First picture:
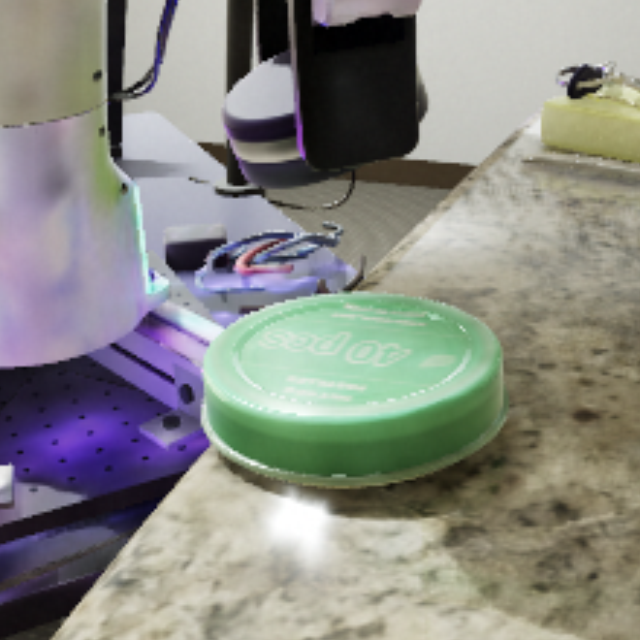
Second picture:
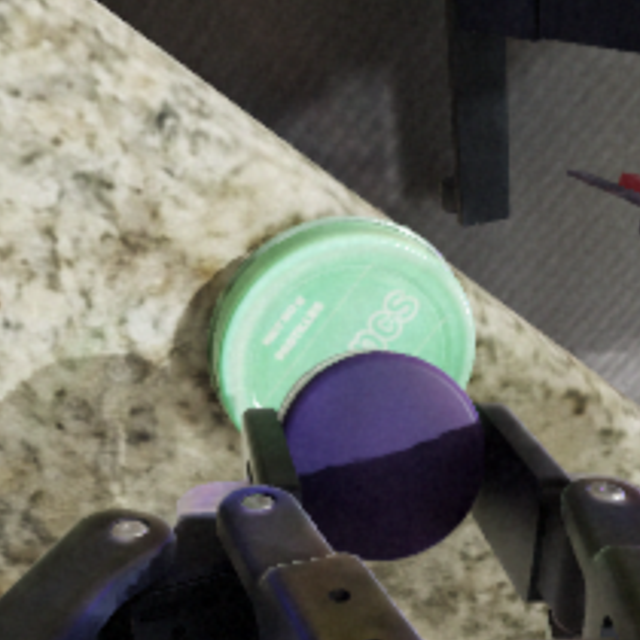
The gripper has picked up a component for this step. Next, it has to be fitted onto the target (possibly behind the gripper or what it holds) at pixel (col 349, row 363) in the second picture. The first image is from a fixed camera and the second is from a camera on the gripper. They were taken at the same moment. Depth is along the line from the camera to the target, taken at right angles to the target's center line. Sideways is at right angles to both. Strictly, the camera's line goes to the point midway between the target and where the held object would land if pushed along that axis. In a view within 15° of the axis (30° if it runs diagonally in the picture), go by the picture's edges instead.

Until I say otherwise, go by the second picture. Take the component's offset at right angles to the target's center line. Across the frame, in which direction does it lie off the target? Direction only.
left
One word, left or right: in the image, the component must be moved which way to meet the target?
right
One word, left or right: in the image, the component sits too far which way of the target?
left
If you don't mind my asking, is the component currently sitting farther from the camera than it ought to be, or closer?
closer
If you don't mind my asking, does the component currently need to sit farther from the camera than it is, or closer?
farther
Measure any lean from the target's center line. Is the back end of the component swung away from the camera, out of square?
No
